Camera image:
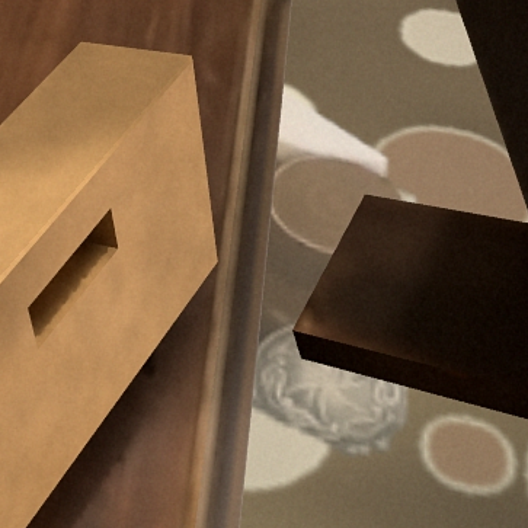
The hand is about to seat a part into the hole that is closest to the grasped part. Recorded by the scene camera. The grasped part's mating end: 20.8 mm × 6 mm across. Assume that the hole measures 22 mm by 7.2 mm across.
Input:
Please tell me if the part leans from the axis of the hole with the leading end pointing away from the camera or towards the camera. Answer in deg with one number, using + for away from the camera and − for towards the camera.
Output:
1
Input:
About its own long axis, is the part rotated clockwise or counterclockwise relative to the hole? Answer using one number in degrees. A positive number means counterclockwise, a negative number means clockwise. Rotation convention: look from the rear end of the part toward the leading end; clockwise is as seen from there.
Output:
15
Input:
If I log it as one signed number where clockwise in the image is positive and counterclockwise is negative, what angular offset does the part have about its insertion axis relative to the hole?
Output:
-15°
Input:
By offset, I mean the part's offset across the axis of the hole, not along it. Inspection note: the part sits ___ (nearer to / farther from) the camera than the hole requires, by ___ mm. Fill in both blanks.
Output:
Nearer to, 1.0 mm
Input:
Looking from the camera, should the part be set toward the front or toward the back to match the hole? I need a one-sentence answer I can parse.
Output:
It should be set toward the back.
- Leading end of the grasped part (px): (330, 275)
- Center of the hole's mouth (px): (75, 277)
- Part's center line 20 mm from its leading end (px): (502, 313)
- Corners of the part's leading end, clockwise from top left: (360, 193), (366, 224), (300, 358), (292, 330)
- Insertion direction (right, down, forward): [-0.82, -0.22, 0.53]
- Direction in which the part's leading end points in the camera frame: [-0.80, -0.23, 0.55]
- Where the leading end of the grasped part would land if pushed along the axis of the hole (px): (83, 223)
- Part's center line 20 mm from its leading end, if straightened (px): (503, 311)
